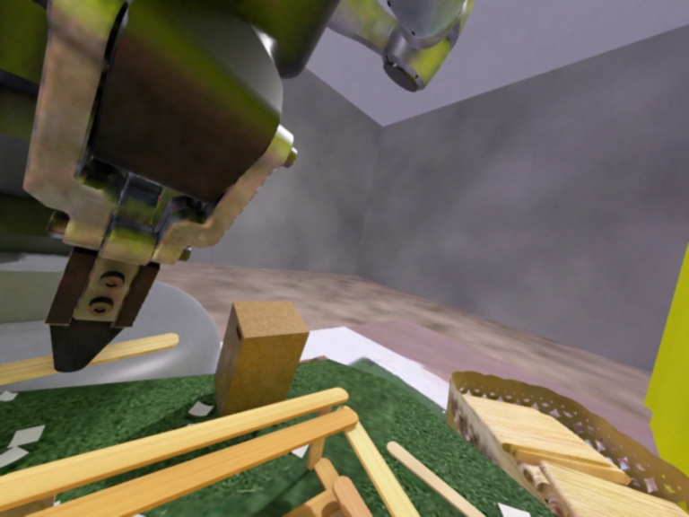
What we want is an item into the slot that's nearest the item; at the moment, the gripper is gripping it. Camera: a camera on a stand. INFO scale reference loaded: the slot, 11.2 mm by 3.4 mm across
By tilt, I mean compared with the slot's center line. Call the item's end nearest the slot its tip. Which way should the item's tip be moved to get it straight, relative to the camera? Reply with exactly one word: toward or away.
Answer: away

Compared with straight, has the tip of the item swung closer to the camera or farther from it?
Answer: closer

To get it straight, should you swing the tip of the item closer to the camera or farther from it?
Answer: farther

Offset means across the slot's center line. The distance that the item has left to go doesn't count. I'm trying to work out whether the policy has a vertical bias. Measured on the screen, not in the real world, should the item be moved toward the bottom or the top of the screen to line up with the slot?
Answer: Top

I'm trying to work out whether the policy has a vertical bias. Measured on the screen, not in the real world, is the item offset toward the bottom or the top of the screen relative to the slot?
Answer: Bottom

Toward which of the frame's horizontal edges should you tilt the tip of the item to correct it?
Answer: Toward the bottom edge
